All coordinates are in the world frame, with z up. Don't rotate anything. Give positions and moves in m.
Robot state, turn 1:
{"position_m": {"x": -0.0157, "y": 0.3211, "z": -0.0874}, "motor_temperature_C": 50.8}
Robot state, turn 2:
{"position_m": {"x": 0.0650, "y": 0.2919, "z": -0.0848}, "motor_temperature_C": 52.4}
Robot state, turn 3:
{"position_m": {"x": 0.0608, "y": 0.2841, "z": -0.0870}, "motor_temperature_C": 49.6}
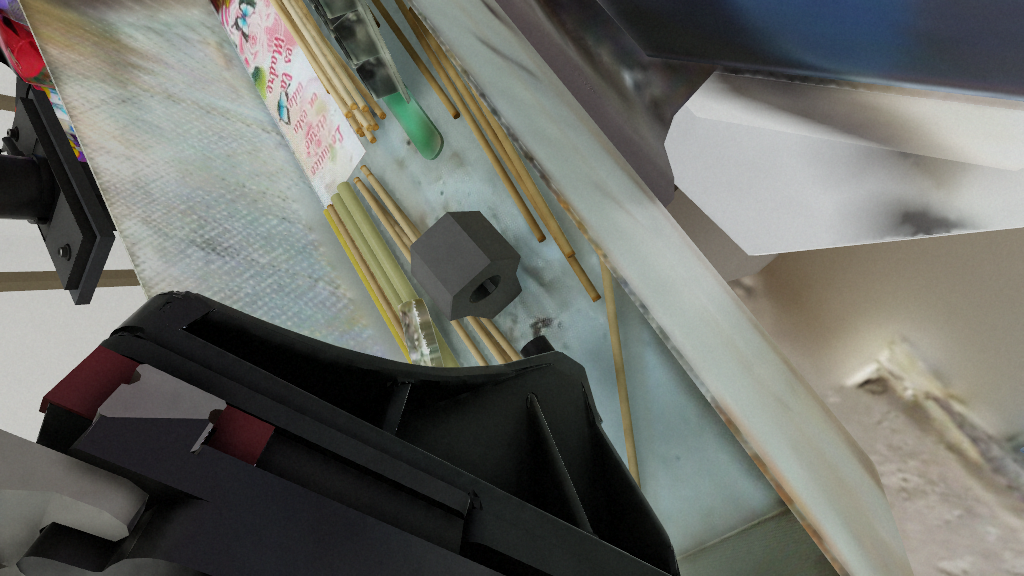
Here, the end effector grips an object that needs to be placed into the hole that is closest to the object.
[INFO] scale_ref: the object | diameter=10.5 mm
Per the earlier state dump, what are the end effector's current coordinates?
{"x": 0.0608, "y": 0.2841, "z": -0.0870}
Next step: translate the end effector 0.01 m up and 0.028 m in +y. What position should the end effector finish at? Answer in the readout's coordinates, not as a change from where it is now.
{"x": 0.0608, "y": 0.3121, "z": -0.0770}
